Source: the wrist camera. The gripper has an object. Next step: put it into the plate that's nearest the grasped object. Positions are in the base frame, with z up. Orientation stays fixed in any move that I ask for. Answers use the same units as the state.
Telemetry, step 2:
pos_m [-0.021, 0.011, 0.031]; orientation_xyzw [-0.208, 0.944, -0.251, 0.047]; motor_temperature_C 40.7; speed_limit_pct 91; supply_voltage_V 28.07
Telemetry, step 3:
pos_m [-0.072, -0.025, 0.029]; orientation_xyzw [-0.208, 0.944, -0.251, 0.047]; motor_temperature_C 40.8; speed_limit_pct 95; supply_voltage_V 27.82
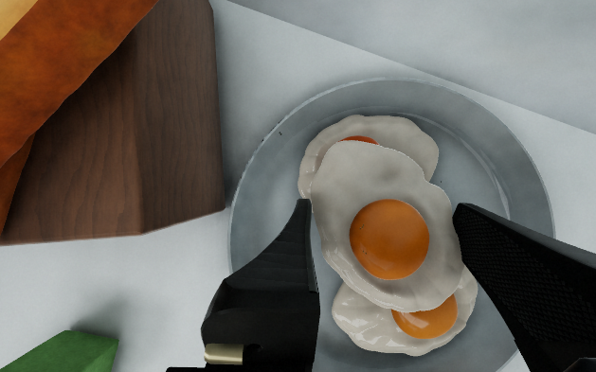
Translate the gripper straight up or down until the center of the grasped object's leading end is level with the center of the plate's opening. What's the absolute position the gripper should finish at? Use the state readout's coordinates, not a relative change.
[-0.072, -0.025, 0.024]

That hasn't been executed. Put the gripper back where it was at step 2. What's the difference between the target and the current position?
[0.051, 0.036, 0.002]
